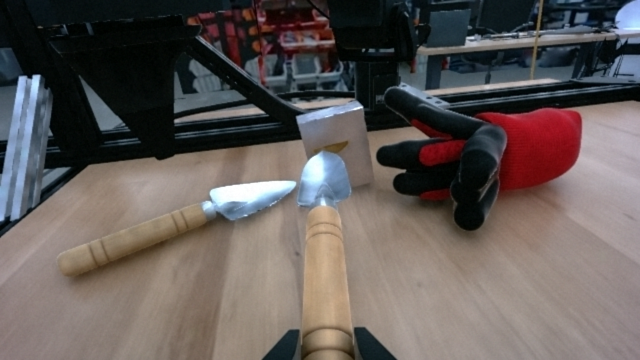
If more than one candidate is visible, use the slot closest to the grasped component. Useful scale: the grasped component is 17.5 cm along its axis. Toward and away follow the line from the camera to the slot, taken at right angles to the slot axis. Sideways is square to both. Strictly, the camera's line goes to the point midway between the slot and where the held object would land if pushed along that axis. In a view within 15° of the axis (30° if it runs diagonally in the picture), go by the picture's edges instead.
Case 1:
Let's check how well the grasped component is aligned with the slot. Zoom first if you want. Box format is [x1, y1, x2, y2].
[270, 120, 380, 230]
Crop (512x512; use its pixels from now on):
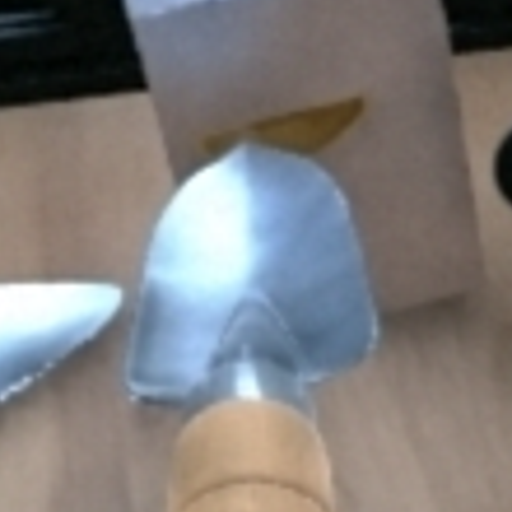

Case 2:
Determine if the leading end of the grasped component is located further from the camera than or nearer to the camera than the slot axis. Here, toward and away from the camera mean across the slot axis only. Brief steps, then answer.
Leading end at [246, 144], slot at [287, 139]
Gap along the axis ≈ 17.9 mm
Pushed straight in, it lands at [231, 104]
Its miss has a component of 53.3 px nearer to the camera
Scale that way ≈ 5.48 px/mm
Offset = 53.3 / 5.48 = 9.7 mm
So: nearer

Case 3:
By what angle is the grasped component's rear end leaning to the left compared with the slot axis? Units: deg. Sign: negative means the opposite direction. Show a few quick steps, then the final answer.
Leading end at [246, 144]
50 mm back along its center line: [250, 312]
If it were straight, that would be at [300, 288]
The difference has a component of 55.3 px to the left
At about 7.82 px/mm, that's 55.3 / 7.82 = 7.1 mm
Its rear end leans asin(7.1 / 50) = 8° that way, so its leading end points to the right
So: 8
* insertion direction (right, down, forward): [-0.13, -0.45, 0.88]
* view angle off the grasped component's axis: 25°
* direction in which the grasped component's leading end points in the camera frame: [0.00, -0.51, 0.86]
